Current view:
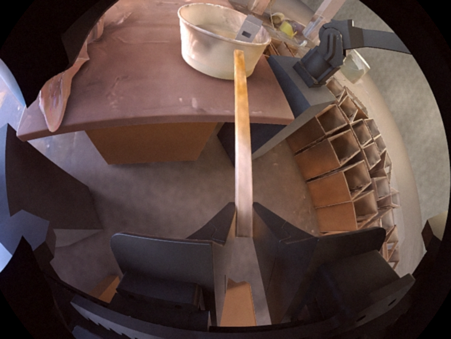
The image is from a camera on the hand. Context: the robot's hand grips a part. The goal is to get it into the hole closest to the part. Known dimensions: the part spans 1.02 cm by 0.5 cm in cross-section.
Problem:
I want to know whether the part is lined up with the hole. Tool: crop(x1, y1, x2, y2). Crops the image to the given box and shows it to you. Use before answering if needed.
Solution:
crop(190, 10, 290, 110)
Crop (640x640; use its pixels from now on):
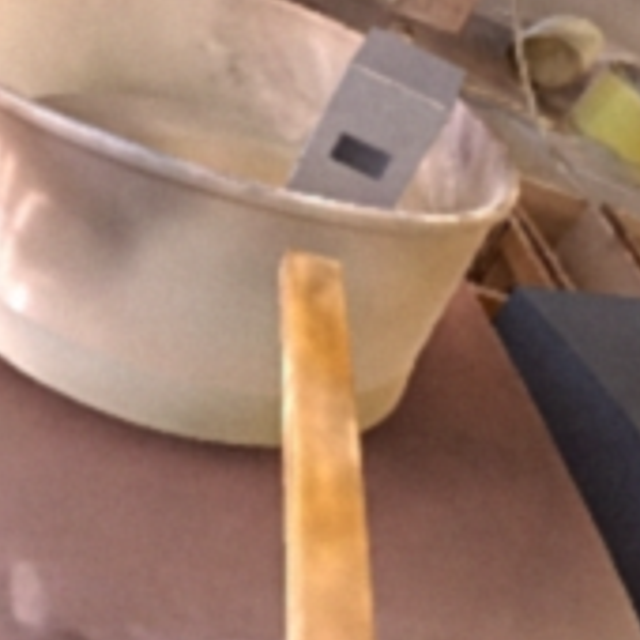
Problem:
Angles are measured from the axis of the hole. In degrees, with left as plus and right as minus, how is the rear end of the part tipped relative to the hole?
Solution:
-13.0°
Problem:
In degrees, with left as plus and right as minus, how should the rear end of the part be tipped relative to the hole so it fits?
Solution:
+13.0°
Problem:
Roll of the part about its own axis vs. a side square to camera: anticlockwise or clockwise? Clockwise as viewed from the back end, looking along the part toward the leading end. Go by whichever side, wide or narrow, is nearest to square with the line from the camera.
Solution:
Clockwise
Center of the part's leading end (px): [310, 264]
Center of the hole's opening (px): [360, 156]
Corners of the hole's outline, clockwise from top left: [340, 131], [394, 156], [379, 181], [327, 157]
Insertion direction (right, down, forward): [0.24, -0.88, 0.40]
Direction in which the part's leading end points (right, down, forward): [0.02, -0.93, 0.37]
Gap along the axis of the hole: 57.7 mm
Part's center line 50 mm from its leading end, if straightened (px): [244, 411]
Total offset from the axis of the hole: 0.2 mm
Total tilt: 13.0°
